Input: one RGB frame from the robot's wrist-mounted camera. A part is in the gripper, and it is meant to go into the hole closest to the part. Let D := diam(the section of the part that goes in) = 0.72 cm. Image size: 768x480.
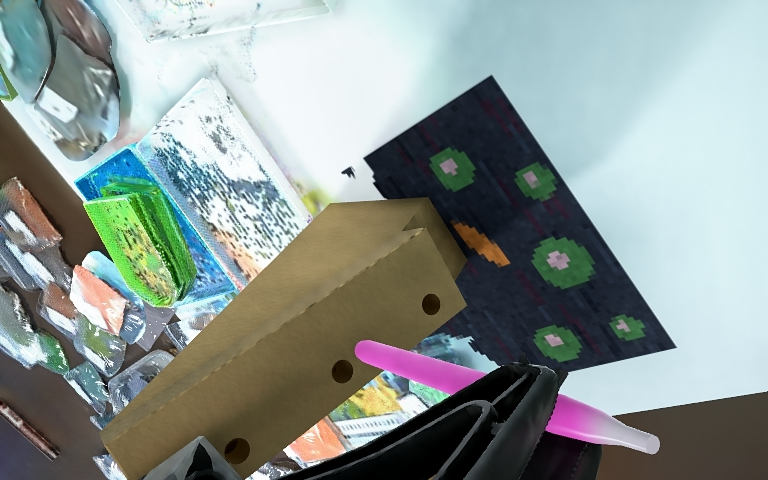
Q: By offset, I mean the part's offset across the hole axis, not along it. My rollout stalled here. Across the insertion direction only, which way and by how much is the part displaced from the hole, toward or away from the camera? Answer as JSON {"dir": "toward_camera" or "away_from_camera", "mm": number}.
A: {"dir": "toward_camera", "mm": 8.9}
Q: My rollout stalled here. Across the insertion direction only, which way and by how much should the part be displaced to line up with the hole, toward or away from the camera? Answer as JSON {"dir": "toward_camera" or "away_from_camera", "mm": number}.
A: {"dir": "away_from_camera", "mm": 8.9}
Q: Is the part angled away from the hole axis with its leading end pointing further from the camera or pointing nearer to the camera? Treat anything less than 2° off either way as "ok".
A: further
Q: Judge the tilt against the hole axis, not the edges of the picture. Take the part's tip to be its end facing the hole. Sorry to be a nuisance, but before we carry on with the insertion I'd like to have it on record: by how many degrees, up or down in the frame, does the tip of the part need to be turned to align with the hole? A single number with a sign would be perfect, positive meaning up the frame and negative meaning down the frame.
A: -3.3°
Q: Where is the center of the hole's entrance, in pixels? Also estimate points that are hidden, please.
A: (342, 371)
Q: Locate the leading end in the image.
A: (363, 350)
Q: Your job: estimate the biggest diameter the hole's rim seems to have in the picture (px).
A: 24
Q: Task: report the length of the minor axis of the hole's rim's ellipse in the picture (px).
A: 21
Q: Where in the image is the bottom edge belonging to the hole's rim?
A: (339, 383)
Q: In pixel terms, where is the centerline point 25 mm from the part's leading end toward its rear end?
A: (394, 360)
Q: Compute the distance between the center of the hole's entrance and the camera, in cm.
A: 24.3 cm
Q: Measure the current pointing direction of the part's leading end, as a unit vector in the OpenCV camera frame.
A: [-0.39, 0.04, 0.92]
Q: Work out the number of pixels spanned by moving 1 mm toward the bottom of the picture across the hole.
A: 2.8
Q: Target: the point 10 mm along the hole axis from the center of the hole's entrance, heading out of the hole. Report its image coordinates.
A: (354, 374)
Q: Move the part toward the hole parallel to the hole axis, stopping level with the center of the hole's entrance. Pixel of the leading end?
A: (326, 343)
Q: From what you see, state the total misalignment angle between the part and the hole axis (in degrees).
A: 5.3
